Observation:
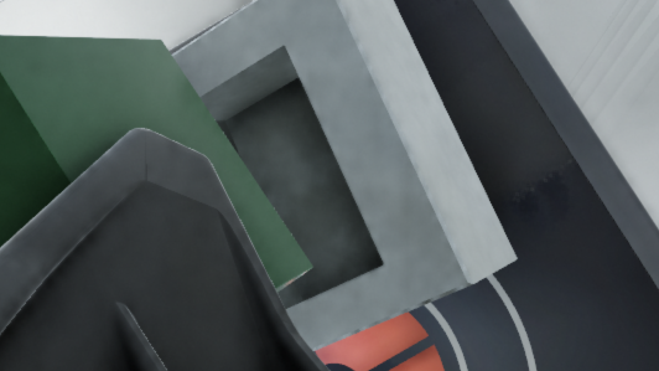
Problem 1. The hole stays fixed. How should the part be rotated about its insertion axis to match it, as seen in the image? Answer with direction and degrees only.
clockwise 9 degrees

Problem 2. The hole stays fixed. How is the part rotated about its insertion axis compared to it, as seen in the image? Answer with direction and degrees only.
counterclockwise 9 degrees

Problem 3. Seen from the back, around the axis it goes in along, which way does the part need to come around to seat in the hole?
Clockwise

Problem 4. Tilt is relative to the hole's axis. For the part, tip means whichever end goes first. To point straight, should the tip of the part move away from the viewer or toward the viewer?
toward

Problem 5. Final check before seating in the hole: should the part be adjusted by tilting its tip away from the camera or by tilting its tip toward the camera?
It should be adjusted by tilting its tip 2° toward the camera.

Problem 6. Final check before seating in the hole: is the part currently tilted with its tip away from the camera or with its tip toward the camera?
It is tilted with its tip 2° away from the camera.

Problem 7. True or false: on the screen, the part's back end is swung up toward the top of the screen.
False

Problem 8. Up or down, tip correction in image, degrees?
Down 5°
